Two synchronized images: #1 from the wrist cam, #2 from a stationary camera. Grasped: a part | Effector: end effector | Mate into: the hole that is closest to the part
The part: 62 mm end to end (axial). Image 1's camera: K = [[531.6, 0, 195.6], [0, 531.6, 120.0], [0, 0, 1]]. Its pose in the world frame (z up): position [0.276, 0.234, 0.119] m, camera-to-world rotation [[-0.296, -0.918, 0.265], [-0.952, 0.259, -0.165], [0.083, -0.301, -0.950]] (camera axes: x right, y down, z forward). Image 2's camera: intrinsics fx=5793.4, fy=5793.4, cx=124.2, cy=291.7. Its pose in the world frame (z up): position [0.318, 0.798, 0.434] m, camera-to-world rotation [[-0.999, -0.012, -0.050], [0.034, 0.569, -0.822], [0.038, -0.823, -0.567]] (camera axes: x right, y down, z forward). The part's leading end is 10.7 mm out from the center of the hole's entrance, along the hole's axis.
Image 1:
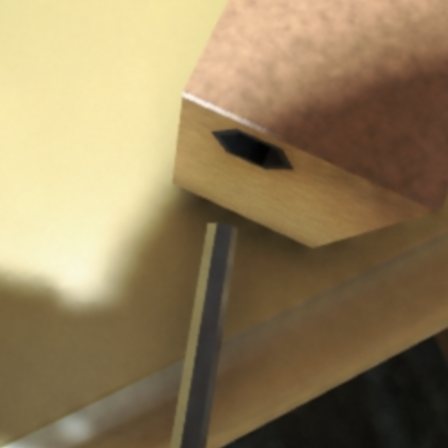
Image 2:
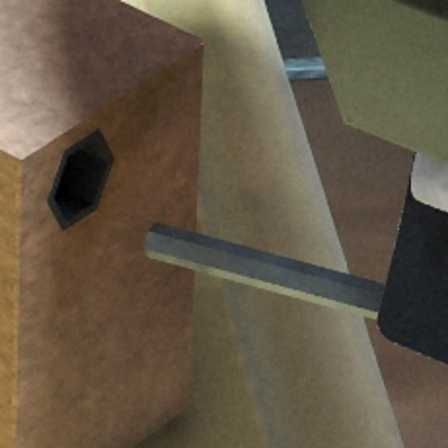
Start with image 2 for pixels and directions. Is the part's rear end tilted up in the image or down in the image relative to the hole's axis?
up
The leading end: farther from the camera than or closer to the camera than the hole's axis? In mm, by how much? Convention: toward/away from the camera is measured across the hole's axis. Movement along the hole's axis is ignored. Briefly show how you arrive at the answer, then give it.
Image 2: leading end at (151, 239), hole at (80, 179)
Image 1: leading end at (223, 226), hole at (252, 150)
Let g be the gap along the axis, d the offset away from image 2's camera, and s the offset downward in image 2
s ≈ 2.6 mm
In image 2 it looks 10.8 mm out along the axis: 0.85 g + 0.52 d = 10.8
In image 1 it looks 0.5 mm across the axis (right is positive): 0.71 d - 0.7 s = 0.5
Solving: g = 10.7 mm, d = 3.3 mm
Final answer: farther, 3.3 mm
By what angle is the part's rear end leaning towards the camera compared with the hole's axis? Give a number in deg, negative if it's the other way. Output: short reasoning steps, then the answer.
If it were straight, the part would be seen about 59° from end-on
It's seen about 69° from end-on
Its rear end leans 69 - 59 = 10° farther from the camera, so its leading end points closer to the camera
Final answer: -10
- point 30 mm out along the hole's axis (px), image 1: (159, 364)
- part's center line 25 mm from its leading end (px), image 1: (191, 424)
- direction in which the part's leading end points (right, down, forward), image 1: [0.18, -0.92, 0.34]
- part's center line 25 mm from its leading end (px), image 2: (341, 291)
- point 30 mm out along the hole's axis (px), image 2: (274, 275)
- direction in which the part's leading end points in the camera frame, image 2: [-0.90, -0.25, 0.35]
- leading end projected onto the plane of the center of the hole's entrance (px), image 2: (83, 205)
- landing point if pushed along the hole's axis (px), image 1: (251, 159)
